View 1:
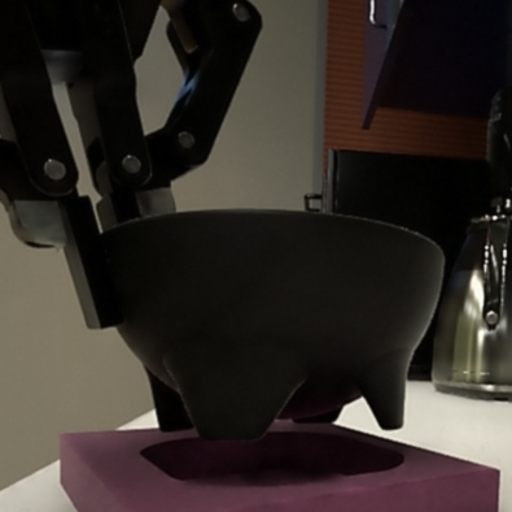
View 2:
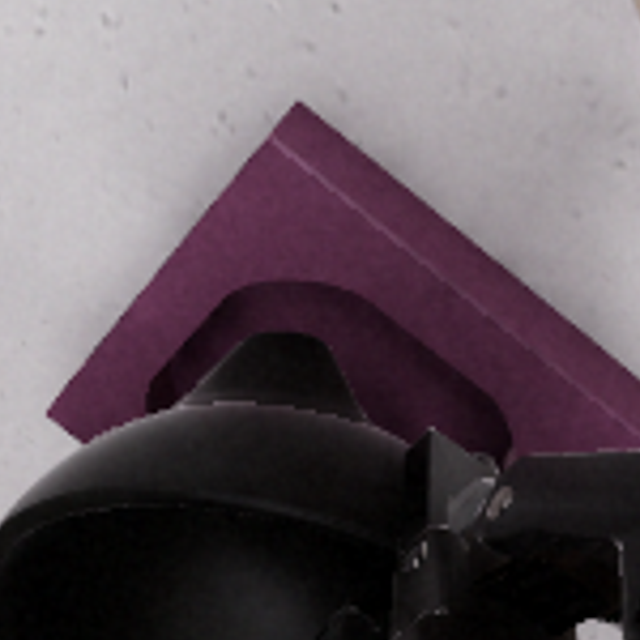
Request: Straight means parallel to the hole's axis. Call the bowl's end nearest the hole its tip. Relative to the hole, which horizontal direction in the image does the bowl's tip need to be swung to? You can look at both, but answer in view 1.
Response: Left

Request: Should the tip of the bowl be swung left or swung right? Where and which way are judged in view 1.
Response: It should be swung left.

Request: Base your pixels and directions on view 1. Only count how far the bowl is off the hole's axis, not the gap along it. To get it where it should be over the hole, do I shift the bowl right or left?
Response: left

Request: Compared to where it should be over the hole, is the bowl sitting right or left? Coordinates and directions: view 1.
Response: right

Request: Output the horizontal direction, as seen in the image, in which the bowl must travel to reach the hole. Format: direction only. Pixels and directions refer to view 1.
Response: left

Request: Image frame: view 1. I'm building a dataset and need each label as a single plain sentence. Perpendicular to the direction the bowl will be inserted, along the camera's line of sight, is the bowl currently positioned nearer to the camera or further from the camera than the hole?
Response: It is positioned further from the camera.

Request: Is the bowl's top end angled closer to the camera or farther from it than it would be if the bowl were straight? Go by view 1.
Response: It's angled farther from the camera.
